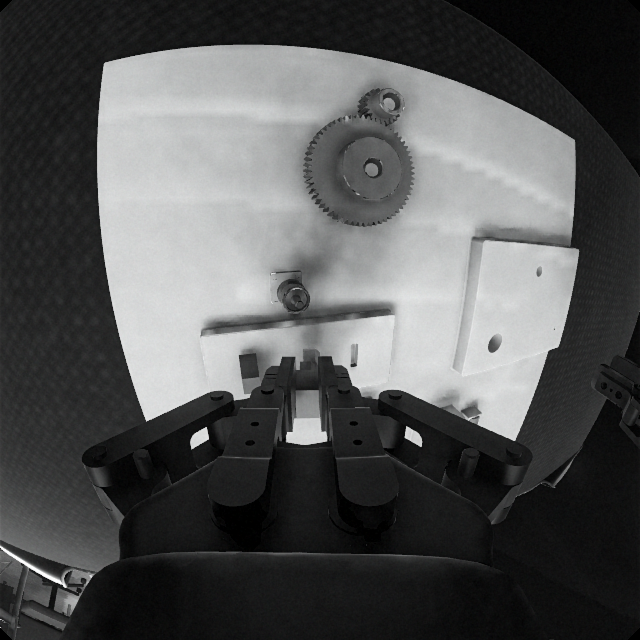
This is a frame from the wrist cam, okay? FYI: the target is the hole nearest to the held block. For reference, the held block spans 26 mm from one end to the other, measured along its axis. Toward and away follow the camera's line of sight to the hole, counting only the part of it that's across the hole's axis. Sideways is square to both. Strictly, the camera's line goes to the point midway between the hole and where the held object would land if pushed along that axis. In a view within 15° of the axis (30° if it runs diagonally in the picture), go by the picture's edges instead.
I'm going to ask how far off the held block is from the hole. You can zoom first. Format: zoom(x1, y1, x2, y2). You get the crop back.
zoom(240, 310, 340, 410)
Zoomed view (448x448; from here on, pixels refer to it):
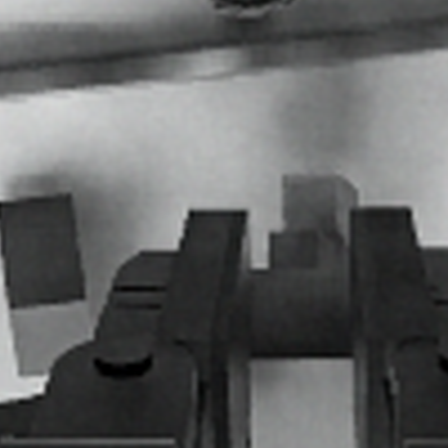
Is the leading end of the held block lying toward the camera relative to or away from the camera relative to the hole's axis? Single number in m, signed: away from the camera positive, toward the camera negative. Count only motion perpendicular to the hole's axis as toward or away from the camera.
0.001
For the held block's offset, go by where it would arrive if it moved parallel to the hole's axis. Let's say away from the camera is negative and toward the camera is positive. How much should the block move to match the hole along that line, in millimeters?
+1 mm
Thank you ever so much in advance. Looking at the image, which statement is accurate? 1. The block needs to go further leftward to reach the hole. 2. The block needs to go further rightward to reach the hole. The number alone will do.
2
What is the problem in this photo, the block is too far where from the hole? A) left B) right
A
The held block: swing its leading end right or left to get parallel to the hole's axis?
Left
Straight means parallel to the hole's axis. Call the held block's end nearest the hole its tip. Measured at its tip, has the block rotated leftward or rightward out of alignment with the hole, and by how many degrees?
Rightward, 16°
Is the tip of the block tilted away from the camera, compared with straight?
No
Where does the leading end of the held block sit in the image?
[303, 280]
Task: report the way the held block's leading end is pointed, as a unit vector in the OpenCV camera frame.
[-0.03, -0.50, 0.86]
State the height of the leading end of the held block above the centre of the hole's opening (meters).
0.006
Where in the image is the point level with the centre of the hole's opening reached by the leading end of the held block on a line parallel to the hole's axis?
[292, 257]
